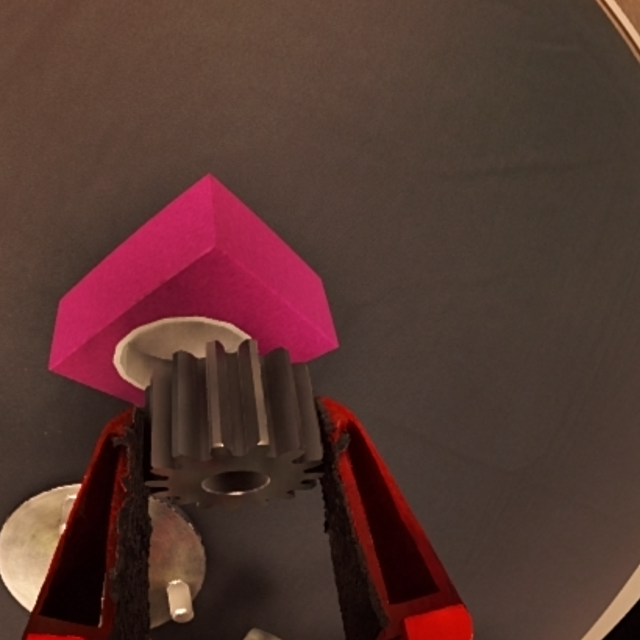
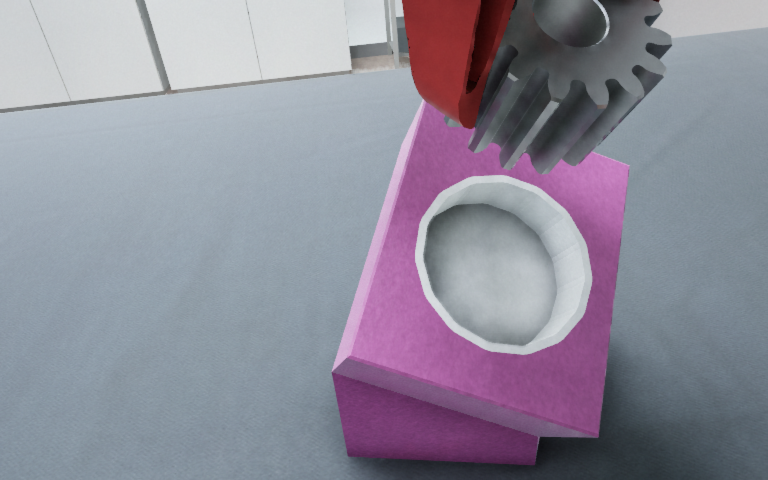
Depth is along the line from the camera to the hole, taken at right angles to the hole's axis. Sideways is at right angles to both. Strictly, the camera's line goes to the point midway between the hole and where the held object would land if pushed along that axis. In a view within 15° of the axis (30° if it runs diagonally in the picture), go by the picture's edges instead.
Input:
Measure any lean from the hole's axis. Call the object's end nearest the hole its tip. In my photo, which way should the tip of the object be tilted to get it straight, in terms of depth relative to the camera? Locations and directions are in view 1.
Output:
Toward the camera
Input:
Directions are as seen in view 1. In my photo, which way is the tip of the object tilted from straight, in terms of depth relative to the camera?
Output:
Away from the camera
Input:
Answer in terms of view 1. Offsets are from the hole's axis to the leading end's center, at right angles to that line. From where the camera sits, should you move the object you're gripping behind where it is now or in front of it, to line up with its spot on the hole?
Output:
Behind
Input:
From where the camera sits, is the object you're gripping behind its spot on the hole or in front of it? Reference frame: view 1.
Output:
In front
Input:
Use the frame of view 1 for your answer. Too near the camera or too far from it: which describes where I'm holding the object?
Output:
Too near the camera.
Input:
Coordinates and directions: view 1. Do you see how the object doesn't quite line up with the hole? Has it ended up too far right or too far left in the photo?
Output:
It's ended up too far right.
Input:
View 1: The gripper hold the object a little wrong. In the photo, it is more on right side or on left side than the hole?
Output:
Right side
